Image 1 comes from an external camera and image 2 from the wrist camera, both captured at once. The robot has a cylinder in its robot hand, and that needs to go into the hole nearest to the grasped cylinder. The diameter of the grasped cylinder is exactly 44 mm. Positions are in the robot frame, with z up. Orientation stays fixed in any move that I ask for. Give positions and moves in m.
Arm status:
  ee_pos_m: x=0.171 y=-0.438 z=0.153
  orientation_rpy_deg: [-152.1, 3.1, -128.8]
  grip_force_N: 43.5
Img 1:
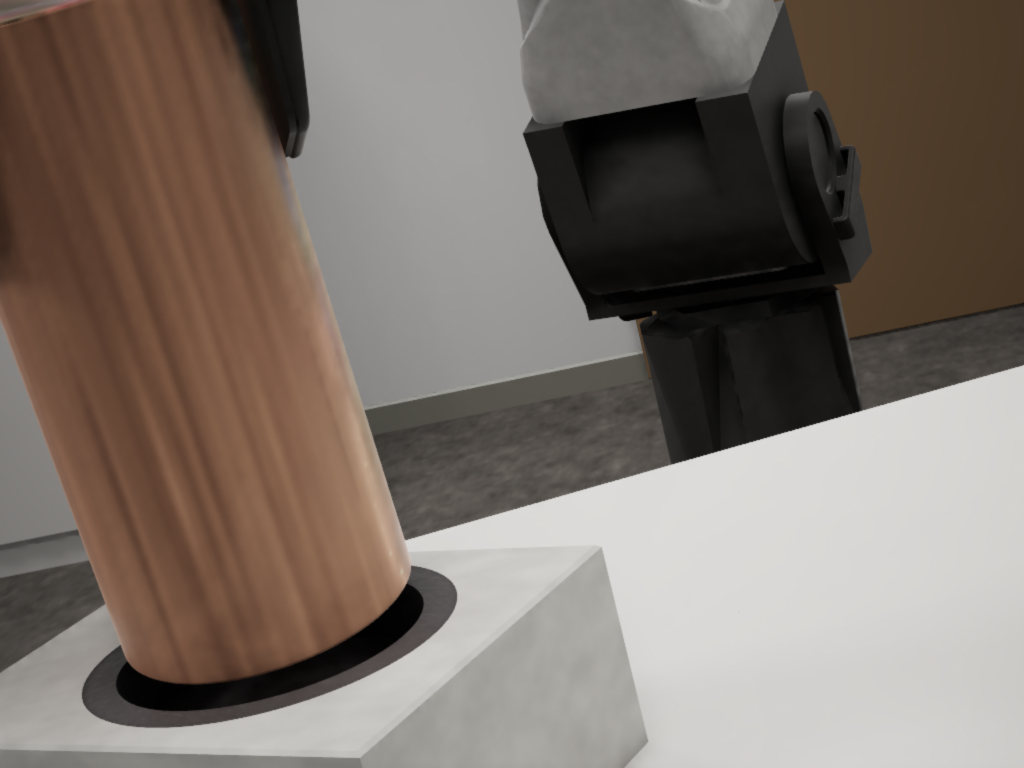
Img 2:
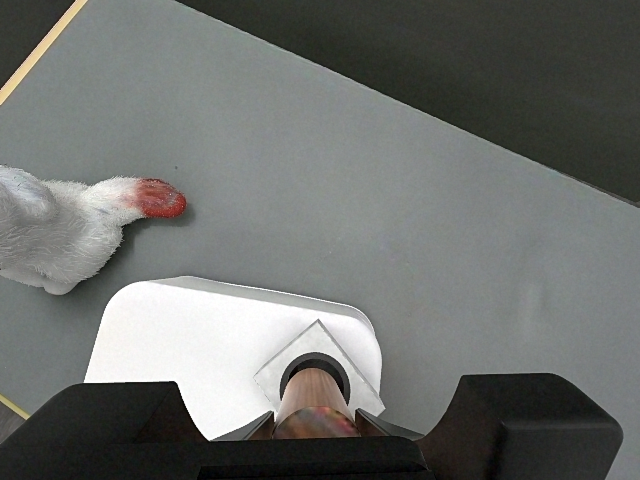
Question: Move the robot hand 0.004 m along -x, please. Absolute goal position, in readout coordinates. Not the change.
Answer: x=0.167 y=-0.438 z=0.153
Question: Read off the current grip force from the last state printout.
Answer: 43.5 N
